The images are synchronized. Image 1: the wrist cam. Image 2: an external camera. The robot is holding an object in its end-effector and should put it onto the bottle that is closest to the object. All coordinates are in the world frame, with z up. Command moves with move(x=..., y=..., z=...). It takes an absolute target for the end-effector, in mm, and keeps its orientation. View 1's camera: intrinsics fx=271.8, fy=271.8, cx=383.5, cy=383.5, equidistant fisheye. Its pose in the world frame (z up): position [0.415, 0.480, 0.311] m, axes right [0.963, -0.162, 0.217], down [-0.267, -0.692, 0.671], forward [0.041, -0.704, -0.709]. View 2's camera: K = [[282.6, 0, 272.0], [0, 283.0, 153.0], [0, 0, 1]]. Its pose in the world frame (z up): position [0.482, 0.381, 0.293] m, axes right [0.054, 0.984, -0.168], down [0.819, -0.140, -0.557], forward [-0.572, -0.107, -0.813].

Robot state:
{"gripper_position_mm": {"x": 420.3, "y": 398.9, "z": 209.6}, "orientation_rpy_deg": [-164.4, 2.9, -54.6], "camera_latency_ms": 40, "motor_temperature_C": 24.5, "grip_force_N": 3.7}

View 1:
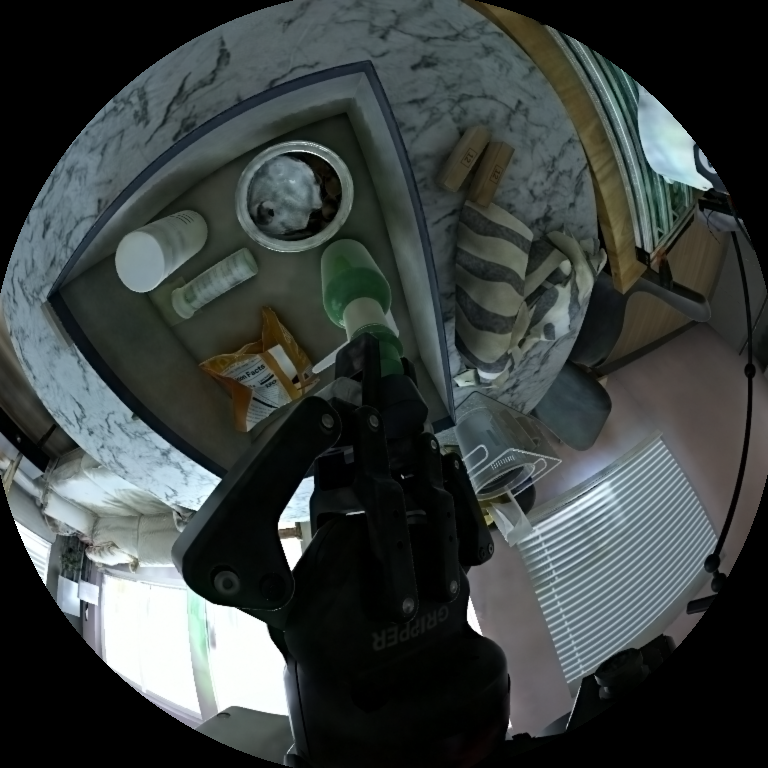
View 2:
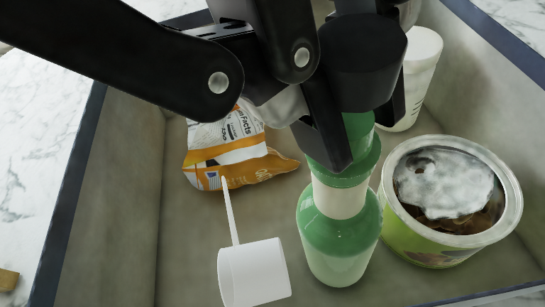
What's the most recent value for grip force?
3.7 N
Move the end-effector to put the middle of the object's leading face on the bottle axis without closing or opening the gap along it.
move(x=420.3, y=396.6, z=209.6)
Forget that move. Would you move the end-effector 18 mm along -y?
move(x=420.3, y=380.9, z=209.6)
